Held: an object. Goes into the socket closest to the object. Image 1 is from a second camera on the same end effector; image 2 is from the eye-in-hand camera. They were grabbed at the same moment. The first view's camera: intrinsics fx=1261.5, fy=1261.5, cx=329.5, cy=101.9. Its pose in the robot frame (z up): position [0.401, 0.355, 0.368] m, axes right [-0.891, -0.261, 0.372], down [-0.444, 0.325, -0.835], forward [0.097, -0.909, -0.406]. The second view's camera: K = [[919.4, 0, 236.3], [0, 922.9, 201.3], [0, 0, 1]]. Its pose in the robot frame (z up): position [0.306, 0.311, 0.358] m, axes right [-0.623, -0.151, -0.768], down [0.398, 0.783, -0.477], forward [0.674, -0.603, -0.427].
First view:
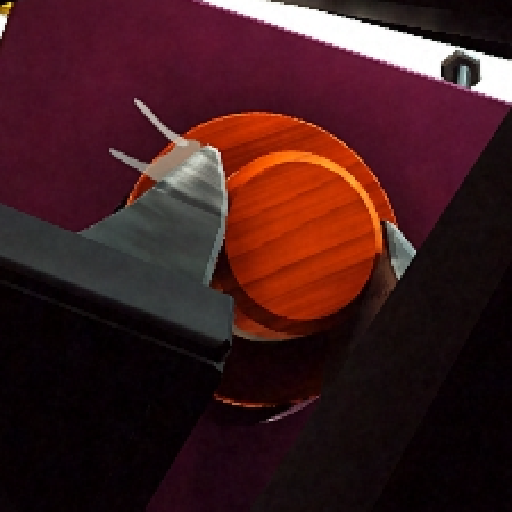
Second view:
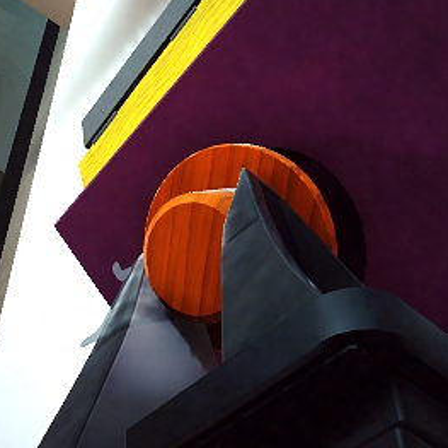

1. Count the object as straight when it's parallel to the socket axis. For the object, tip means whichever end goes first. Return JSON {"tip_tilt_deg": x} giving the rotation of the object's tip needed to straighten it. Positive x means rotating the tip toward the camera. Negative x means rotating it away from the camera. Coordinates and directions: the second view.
{"tip_tilt_deg": 4}
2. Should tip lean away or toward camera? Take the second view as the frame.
toward
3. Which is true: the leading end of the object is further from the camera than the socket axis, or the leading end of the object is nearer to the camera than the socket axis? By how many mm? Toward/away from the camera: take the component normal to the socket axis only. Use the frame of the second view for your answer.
0.3 mm further
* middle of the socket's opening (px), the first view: (236,281)
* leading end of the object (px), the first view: (260,258)
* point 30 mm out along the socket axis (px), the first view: (296,239)
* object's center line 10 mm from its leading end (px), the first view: (285,246)
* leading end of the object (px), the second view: (240,248)
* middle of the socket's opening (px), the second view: (272,248)
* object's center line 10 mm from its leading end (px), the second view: (212,254)
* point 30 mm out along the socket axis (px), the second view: (179,275)
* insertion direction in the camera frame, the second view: [0.51, -0.09, 0.85]
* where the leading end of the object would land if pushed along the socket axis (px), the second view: (268,240)
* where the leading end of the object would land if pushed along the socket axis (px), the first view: (242,271)
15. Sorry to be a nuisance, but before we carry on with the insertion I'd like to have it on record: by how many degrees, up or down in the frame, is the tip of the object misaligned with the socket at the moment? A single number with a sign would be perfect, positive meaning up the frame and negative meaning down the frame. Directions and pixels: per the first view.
+2°
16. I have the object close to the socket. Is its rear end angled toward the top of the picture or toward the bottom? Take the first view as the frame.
Bottom
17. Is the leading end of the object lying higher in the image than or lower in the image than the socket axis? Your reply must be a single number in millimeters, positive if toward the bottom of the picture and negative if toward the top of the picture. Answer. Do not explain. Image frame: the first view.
-1.3
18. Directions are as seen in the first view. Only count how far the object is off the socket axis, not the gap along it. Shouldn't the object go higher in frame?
No
